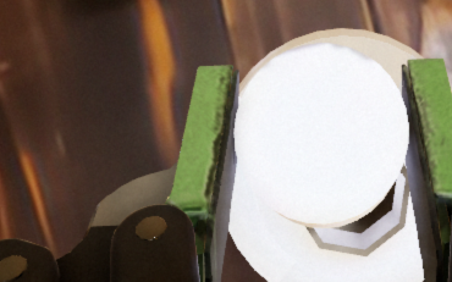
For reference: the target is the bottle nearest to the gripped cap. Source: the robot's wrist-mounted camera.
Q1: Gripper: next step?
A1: Swing the gripped cap's tail end 13° down in the image, pivoting on its leading end. Move the gripped cap 0.65 cm right and 1.18 cm down in the image. Then slide it straight on.

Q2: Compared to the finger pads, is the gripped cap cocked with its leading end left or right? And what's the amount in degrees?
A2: 1° right

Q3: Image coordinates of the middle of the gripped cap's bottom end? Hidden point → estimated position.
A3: [323, 142]

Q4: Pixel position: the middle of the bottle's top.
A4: [352, 192]

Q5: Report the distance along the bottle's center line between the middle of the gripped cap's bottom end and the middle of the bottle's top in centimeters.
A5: Can't tell exactly from nearly end-on: roughly 0.90 to 2.90 cm. A look from the side would help.

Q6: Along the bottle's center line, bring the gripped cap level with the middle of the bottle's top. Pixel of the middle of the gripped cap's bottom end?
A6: [323, 137]
